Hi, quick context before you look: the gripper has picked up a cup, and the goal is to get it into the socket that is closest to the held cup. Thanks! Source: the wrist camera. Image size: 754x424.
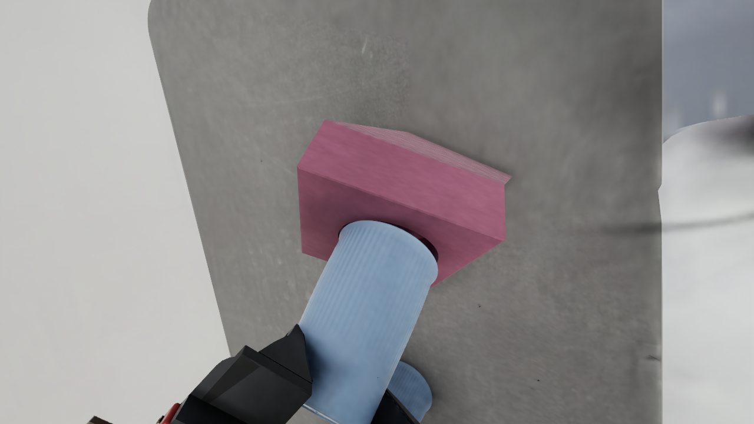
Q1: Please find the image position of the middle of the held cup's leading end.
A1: (386, 257)
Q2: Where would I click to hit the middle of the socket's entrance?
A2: (386, 249)
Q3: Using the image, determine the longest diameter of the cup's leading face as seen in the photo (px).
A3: 105 px
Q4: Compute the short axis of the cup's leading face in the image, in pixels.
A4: 57 px
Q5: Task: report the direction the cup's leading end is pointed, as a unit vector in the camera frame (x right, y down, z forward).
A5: [0.37, -0.67, 0.64]
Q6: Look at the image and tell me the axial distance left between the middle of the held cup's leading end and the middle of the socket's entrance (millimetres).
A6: 9 mm
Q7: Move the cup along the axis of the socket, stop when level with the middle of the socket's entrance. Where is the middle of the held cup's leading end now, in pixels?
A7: (388, 247)
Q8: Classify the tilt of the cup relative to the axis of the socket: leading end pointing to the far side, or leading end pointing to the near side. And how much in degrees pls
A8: Far side, 8 degrees
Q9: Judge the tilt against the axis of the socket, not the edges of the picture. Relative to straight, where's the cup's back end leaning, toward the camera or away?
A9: It's leaning toward the camera.
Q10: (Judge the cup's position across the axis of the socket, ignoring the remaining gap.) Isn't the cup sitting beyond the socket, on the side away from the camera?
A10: No
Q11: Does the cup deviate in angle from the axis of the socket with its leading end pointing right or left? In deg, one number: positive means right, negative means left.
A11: +8
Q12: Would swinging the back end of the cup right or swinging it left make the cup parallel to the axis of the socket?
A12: Right
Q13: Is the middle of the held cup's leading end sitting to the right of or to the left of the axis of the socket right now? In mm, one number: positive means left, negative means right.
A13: -1
